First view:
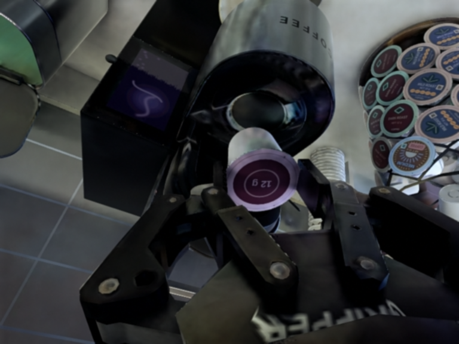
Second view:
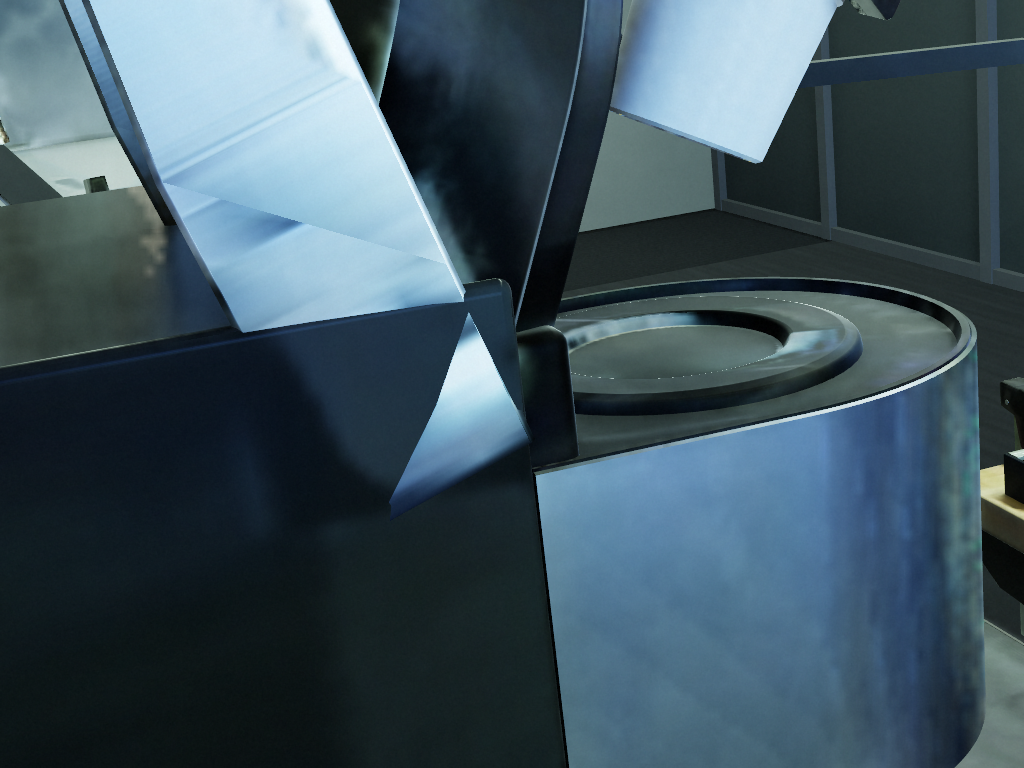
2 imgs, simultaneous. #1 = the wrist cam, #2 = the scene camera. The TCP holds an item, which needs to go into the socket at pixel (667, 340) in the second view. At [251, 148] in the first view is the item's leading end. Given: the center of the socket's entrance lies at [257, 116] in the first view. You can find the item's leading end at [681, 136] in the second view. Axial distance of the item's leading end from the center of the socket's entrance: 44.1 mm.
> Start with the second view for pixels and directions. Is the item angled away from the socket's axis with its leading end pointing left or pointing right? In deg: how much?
left, 25.2°
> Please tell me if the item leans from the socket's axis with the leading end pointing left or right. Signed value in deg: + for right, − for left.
-25.2
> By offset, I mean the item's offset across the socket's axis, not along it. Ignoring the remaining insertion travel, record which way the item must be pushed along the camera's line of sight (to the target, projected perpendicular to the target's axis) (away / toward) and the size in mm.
Toward, 7 mm
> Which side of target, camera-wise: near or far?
Far.
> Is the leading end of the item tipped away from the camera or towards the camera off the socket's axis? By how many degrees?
towards, 8.1°
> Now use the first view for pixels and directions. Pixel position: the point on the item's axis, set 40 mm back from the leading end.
[260, 179]
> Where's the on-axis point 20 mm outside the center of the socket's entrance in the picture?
[254, 133]
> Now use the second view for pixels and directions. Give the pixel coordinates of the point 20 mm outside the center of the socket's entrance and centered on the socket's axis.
[660, 253]
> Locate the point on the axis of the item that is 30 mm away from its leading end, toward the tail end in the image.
[731, 4]
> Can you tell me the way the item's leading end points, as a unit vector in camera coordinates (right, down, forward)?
[-0.34, 0.92, 0.18]
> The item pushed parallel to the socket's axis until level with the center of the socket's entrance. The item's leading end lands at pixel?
[696, 329]
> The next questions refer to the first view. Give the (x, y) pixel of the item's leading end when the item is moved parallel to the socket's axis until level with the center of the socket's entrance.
[258, 108]
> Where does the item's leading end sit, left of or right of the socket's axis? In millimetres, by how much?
0 mm
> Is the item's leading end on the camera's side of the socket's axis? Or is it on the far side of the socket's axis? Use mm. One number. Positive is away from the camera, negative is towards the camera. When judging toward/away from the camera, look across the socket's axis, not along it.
-10
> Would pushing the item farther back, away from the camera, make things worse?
No
